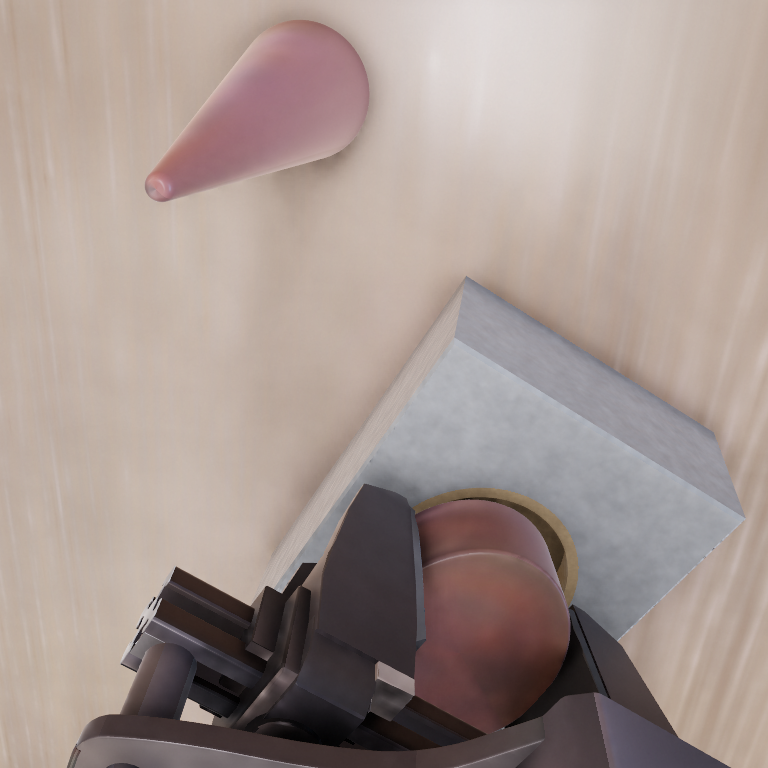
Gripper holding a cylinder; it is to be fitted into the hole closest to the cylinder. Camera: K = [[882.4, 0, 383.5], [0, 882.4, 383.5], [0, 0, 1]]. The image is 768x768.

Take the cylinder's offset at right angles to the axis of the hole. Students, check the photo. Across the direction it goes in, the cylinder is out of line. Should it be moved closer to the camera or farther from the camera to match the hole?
Farther
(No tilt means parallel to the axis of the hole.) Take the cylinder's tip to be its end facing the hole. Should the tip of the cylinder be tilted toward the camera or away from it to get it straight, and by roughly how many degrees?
Toward the camera, 6.2°
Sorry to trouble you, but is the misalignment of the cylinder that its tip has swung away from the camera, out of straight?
Yes
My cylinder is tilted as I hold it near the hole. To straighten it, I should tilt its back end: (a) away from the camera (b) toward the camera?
a
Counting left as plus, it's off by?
3 mm
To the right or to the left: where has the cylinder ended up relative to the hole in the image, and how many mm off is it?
To the left, 3 mm
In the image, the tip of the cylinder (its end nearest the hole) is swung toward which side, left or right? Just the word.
left
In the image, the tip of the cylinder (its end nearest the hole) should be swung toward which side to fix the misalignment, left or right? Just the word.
right
